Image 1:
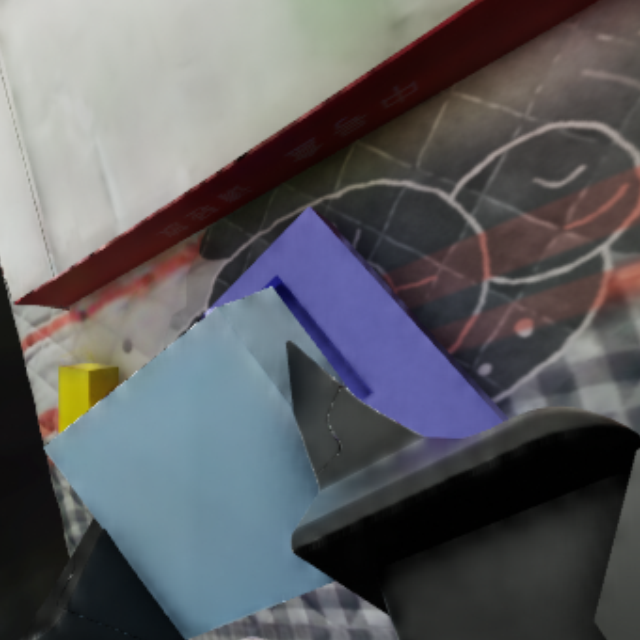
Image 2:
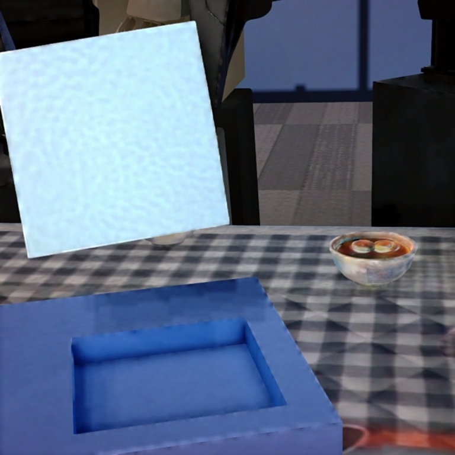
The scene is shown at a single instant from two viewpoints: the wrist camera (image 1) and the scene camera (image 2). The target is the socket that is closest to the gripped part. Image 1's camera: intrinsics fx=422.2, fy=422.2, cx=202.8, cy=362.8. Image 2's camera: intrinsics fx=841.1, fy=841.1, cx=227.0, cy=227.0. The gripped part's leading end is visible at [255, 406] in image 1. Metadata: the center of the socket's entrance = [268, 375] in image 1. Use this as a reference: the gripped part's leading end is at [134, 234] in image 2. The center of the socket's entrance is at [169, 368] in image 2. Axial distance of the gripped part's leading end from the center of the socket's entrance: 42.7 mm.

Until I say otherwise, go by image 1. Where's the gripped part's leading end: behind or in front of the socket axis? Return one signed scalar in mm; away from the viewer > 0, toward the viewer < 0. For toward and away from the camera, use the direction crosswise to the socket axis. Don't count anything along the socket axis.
-11

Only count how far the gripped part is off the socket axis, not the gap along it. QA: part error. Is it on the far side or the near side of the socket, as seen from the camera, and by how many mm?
Near side, 11 mm
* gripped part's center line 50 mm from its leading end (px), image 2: [107, 80]
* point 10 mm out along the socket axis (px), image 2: [167, 340]
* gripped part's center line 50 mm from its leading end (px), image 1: [211, 475]
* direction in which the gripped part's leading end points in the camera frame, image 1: [0.33, -0.24, 0.91]

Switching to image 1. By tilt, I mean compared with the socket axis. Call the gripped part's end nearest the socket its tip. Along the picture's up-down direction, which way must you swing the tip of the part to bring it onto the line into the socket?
Downward

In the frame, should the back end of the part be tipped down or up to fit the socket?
up
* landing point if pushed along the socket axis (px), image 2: [144, 352]

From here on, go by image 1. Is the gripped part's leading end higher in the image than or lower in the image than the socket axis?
lower
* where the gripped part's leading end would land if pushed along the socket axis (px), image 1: [298, 391]
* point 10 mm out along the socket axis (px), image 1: [258, 377]

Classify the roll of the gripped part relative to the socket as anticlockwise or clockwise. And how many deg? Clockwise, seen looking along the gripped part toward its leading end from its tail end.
clockwise, 5°

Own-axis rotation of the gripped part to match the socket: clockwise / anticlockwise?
anticlockwise
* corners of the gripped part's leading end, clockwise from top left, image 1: [147, 382], [271, 285], [384, 435], [242, 510]

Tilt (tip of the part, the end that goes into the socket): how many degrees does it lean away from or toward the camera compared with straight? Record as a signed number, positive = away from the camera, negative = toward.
10°
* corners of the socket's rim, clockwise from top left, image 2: [70, 337], [244, 317], [288, 405], [73, 434]
